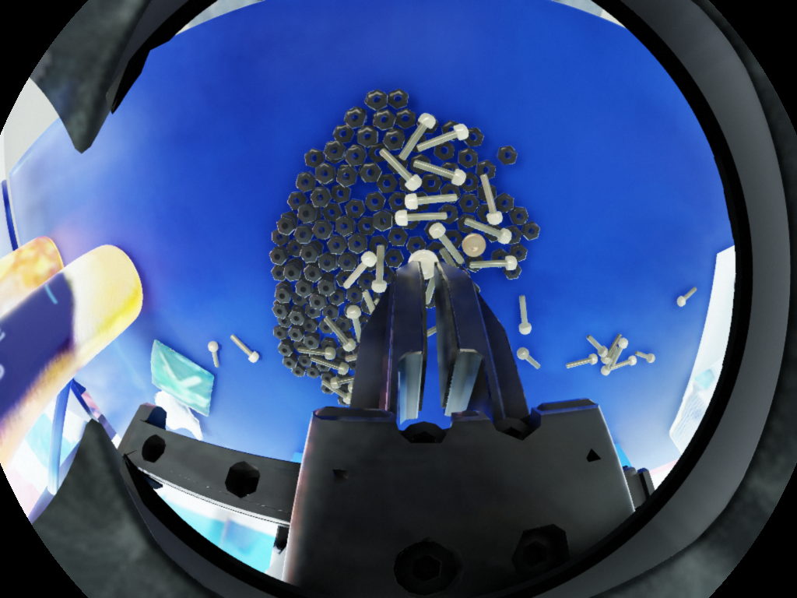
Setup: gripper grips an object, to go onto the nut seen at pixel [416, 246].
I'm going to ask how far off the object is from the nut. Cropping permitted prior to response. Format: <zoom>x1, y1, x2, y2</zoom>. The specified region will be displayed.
<zoom>370, 200, 470, 300</zoom>
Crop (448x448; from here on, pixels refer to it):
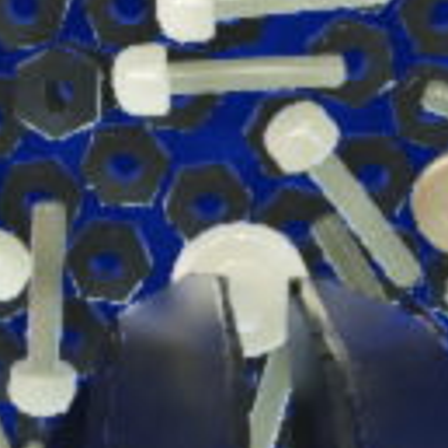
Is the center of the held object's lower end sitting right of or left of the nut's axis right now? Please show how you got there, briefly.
Leading end at (239, 287), nut at (208, 209)
Gap along the axis ≈ 12.7 mm
Pushed straight on, it lands at (233, 240)
Its miss has a component of 21.0 px right
Scale that way ≈ 10.75 px/mm
Offset = 21.0 / 10.75 = 2.0 mm
Answer: right
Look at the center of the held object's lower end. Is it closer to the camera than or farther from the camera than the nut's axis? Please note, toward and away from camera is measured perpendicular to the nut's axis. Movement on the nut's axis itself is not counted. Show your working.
Leading end at (239, 287), nut at (208, 209)
Gap along the axis ≈ 12.7 mm
Pushed straight on, it lands at (233, 240)
Its miss has a component of 33.4 px farther from the camera
Scale that way ≈ 10.31 px/mm
Offset = 33.4 / 10.31 = 3.2 mm
Answer: farther
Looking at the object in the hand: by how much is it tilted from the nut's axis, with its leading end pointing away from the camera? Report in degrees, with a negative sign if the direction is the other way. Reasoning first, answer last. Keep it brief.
Leading end at (239, 287)
10 mm back along its center line: (247, 337)
If it were straight, that would be at (244, 331)
The difference has a component of 6.6 px farther from the camera
At about 12.01 px/mm, that's 6.6 / 12.01 = 0.5 mm
Its tail end leans asin(0.5 / 10) = 3° that way, so its leading end points closer to the camera
Answer: -3
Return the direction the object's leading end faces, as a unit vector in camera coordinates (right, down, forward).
[0.01, -0.50, 0.87]
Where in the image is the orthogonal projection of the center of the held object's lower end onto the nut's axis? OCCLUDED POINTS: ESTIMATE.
(212, 252)
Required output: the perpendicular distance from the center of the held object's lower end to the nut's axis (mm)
3.8
